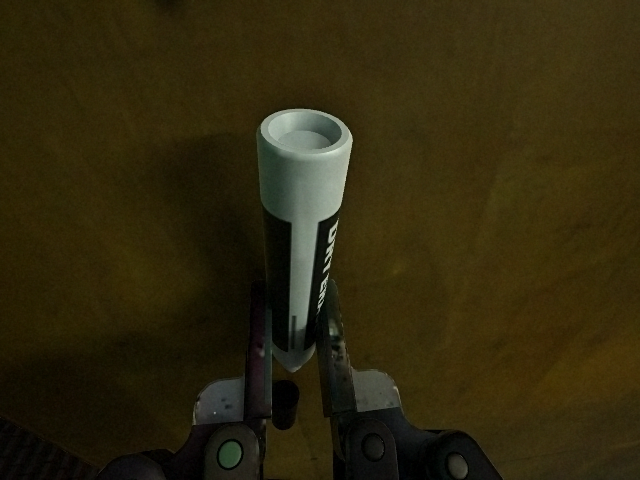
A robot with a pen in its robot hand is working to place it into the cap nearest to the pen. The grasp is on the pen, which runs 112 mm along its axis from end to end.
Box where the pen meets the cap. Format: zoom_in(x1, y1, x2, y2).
zoom_in(230, 320, 360, 450)
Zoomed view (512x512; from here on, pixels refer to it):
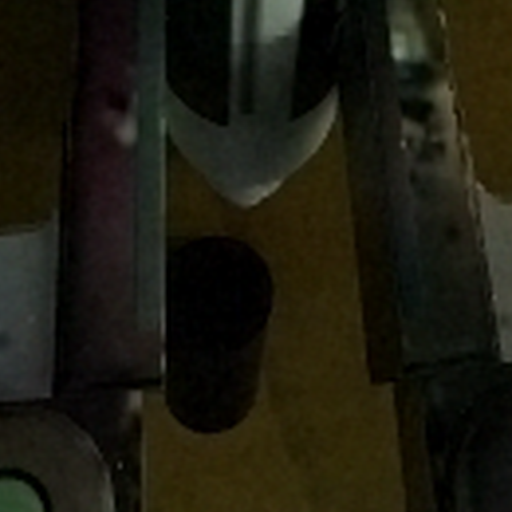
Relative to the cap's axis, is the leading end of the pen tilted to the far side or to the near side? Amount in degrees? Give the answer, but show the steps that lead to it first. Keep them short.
Leading end at [244, 183]
30 mm back along its center line: [251, 63]
If it were straight, that would be at [253, 23]
The difference has a component of 38.4 px to the near side
At about 9.07 px/mm, that's 38.4 / 9.07 = 4.2 mm
Its tail end leans asin(4.2 / 30) = 8° that way, so its leading end points to the far side
Answer: far side, 8 deg
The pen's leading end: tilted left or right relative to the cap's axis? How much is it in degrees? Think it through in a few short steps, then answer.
Leading end at [244, 183]
30 mm back along its center line: [251, 63]
If it were straight, that would be at [253, 23]
The difference has a component of 1.0 px left
At about 10.56 px/mm, that's 1.0 / 10.56 = 0.1 mm
Its tail end leans asin(0.1 / 30) = 0° that way
Answer: 0 deg
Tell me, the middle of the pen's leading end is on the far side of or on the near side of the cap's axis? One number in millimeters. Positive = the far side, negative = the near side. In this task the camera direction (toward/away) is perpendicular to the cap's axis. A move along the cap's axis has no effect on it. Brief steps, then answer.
Leading end at [244, 183], cap at [214, 293]
Gap along the axis ≈ 21.3 mm
Pushed straight in, it lands at [239, 273]
Its miss has a component of 20.9 px to the far side
Scale that way ≈ 8.31 px/mm
Offset = 20.9 / 8.31 = 2.5 mm
Answer: 2.5
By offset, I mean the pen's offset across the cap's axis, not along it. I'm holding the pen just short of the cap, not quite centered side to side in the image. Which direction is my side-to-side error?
Rightward.
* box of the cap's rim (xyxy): [165, 246, 262, 344]
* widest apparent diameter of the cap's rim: 101 px
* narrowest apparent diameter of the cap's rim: 95 px
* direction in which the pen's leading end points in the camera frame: [-0.09, 0.67, 0.74]
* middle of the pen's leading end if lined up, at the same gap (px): [216, 205]
